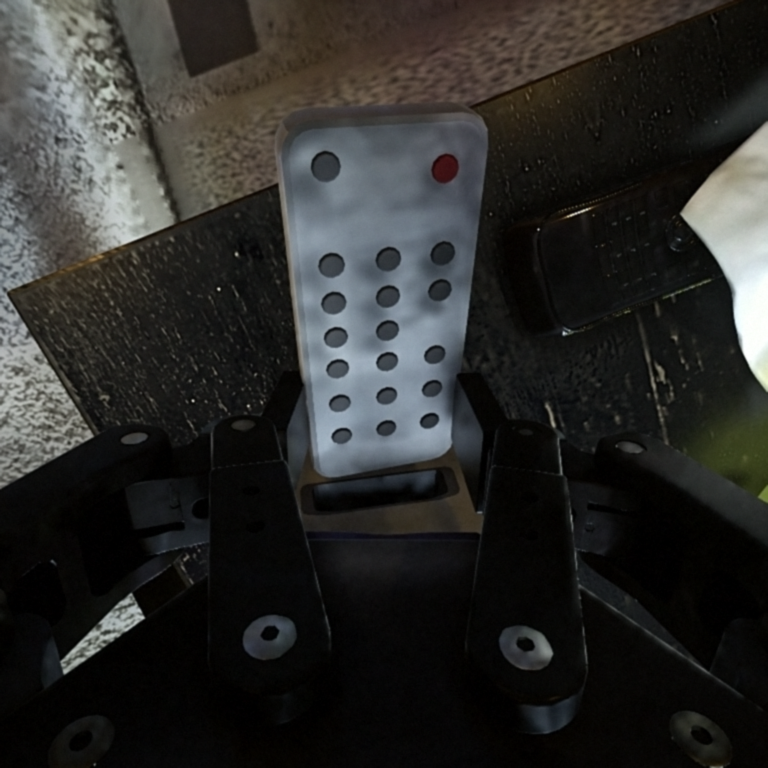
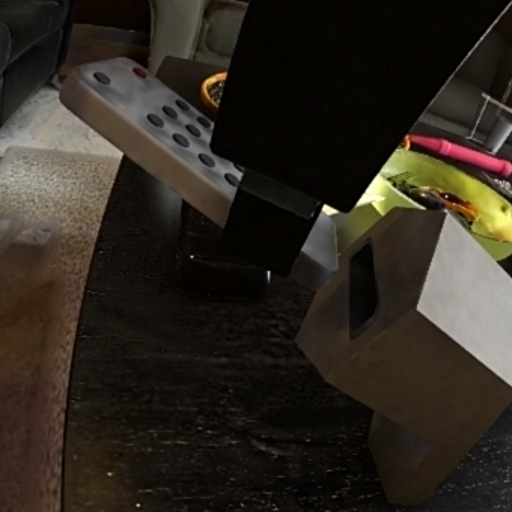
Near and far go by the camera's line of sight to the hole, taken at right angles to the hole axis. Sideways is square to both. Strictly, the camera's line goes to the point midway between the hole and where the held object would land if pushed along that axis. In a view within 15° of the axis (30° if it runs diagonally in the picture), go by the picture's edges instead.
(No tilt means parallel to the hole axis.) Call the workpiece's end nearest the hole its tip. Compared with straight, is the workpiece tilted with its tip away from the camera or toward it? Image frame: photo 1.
It's tilted with its tip toward the camera.

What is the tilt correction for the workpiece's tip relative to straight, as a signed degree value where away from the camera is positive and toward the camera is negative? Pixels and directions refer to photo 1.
+1.8°

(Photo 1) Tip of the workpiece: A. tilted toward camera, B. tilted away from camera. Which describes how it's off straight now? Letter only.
A

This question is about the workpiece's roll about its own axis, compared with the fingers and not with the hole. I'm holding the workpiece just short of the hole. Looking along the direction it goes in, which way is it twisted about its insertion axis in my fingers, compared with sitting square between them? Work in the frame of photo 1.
Counterclockwise

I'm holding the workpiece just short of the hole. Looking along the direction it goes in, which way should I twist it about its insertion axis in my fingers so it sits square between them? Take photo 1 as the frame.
Clockwise

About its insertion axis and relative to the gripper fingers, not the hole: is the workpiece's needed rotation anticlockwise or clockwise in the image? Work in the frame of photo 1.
clockwise

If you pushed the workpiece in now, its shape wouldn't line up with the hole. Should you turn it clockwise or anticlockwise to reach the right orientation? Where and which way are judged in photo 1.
Turn it clockwise.

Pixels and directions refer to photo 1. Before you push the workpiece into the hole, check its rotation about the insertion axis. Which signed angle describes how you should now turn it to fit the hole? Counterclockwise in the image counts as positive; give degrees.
-5.0°

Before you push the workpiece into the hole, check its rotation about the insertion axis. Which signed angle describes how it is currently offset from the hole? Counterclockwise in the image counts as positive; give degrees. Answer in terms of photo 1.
+5.0°
